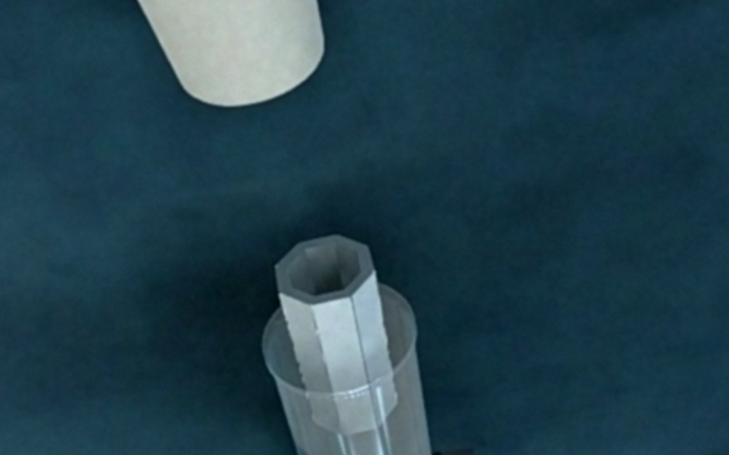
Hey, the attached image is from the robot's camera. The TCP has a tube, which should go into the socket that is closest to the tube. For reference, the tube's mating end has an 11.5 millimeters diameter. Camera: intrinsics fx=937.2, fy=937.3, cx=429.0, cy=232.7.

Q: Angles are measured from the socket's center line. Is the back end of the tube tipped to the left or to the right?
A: left
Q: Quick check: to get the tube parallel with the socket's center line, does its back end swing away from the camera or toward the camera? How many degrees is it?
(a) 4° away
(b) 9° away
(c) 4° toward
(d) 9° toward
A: a
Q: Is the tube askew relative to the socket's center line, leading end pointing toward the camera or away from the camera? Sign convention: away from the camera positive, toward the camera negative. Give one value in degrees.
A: +4
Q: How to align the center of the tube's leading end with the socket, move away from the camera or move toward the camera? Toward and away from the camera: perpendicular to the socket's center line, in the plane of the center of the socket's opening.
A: away
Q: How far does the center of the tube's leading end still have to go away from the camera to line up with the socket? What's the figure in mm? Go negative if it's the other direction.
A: +2.7
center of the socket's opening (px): (253, 62)
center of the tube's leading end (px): (324, 268)
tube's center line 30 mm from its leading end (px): (359, 424)
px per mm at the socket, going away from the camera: 5.5
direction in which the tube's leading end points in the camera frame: [-0.09, -0.75, -0.65]
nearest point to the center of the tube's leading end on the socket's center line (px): (318, 254)
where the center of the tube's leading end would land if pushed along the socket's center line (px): (259, 76)
